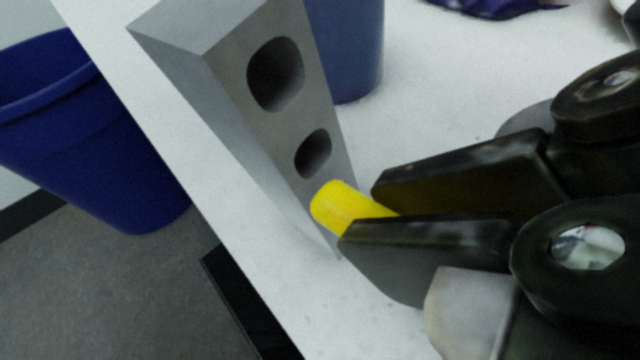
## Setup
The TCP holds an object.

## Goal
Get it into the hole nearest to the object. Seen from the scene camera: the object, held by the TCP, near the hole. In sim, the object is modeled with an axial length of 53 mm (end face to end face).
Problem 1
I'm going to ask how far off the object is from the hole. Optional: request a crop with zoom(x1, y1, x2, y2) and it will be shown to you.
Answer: zoom(230, 80, 400, 250)
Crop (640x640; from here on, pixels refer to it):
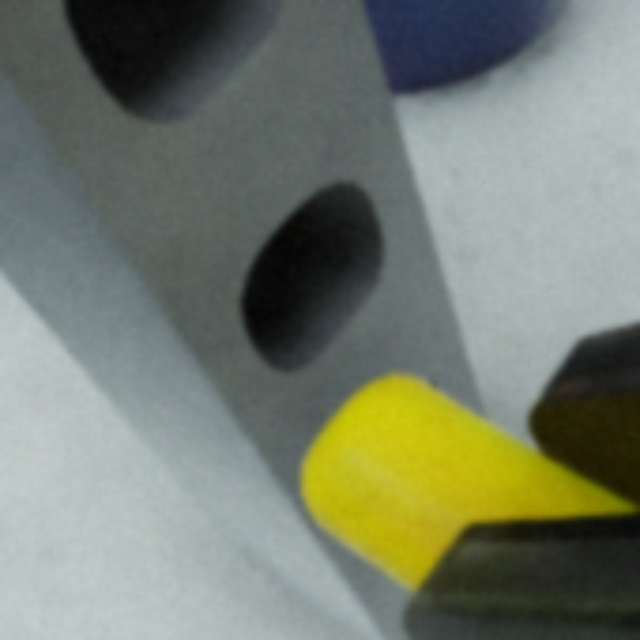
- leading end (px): (340, 434)
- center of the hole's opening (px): (317, 281)
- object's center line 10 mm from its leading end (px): (455, 509)
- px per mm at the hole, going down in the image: 13.2
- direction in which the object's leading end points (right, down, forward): [-0.79, -0.49, 0.36]
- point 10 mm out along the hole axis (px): (421, 334)
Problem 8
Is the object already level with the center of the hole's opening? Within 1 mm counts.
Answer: no
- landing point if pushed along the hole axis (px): (261, 387)
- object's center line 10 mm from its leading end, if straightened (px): (451, 501)
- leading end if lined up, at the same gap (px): (399, 323)
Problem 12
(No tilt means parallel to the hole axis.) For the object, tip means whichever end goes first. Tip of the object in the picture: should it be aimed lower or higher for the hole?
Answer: lower
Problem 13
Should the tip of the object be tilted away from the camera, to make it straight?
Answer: Yes
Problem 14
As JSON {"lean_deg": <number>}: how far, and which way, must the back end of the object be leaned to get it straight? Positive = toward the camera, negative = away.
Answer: {"lean_deg": 10}
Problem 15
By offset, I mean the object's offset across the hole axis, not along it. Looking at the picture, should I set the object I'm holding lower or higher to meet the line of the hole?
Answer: higher
